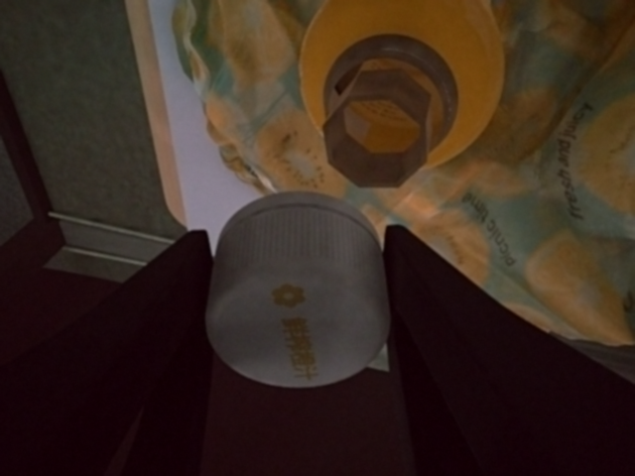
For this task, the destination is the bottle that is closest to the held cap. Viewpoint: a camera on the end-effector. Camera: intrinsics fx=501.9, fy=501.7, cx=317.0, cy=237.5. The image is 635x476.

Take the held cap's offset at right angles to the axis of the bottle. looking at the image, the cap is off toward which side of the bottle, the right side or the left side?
the left side

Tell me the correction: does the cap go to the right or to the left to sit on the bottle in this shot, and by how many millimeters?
To the right, 5.8 millimeters

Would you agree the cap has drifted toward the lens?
No

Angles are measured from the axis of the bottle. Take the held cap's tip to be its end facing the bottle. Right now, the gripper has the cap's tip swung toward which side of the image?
Left
